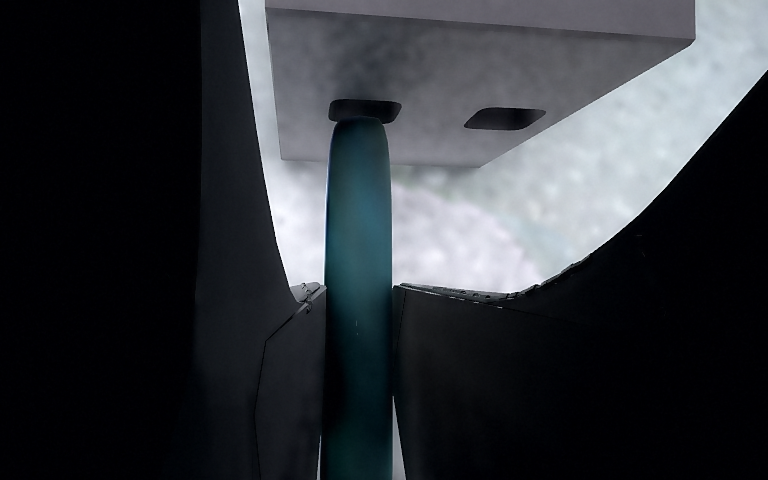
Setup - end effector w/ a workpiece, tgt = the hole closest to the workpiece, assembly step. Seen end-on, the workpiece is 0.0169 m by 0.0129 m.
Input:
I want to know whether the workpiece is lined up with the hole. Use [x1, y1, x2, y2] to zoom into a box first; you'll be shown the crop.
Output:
[170, 40, 590, 460]
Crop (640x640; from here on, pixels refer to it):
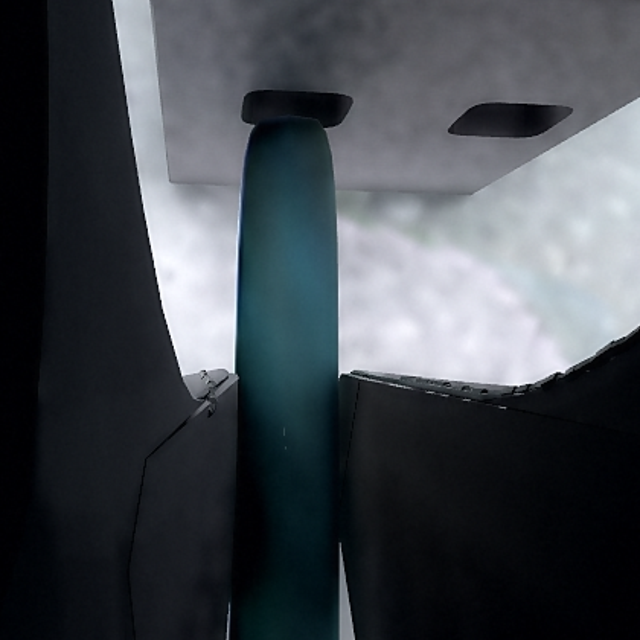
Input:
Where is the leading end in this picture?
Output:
(290, 126)
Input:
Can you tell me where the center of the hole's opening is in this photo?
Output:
(295, 110)
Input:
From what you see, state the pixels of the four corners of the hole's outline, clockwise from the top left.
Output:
(245, 88), (359, 94), (337, 129), (238, 124)
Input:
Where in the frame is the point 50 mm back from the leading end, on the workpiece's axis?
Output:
(286, 505)
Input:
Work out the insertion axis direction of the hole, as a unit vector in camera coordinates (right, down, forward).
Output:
[0.01, -1.00, 0.06]
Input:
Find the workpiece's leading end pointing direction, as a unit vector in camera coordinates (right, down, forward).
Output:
[0.00, -0.97, 0.23]
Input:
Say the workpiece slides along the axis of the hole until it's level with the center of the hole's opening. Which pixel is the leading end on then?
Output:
(290, 121)
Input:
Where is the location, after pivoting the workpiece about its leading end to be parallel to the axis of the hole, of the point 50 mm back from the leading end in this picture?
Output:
(283, 501)
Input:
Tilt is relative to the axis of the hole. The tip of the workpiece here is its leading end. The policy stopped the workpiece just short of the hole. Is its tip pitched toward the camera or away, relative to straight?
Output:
Its tip is pitched away from the camera.
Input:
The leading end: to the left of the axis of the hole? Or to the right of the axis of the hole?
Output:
left
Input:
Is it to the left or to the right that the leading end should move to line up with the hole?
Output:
right
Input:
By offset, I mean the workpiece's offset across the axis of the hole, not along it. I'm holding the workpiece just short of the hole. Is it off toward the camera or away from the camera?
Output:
It's off away from the camera.
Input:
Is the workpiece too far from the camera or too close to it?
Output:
Too far from the camera, by 5.9 mm.
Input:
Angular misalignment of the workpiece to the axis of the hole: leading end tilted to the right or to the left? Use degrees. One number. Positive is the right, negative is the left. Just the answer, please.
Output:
0
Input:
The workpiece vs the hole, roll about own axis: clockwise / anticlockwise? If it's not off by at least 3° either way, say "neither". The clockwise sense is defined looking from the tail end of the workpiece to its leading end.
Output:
anticlockwise
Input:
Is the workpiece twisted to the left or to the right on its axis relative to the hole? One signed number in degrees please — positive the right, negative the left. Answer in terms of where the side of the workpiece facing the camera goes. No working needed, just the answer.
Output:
-7
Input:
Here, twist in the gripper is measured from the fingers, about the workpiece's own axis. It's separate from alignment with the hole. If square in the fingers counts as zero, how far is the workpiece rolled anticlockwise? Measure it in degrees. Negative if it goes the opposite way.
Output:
4
